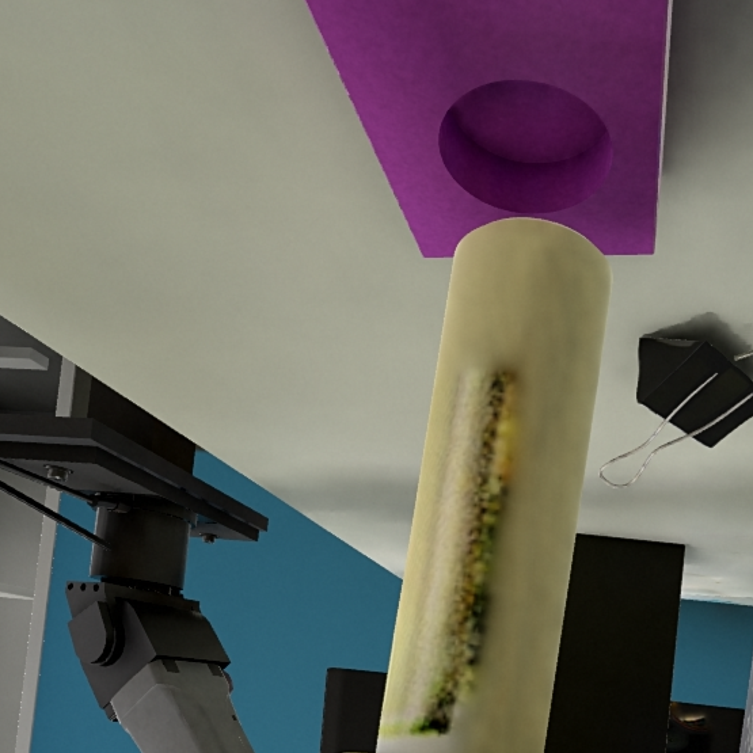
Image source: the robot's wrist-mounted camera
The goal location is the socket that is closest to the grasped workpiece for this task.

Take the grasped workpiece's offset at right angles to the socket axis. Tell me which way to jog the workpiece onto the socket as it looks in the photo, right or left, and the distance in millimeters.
Left, 3.3 millimeters
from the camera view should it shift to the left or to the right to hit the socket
to the left
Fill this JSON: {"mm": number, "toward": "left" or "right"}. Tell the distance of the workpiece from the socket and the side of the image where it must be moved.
{"mm": 3.3, "toward": "left"}
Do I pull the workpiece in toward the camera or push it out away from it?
Push it out away from the camera, 4.5 mm.
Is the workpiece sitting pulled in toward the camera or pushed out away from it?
Pulled in toward the camera, 4.5 mm.
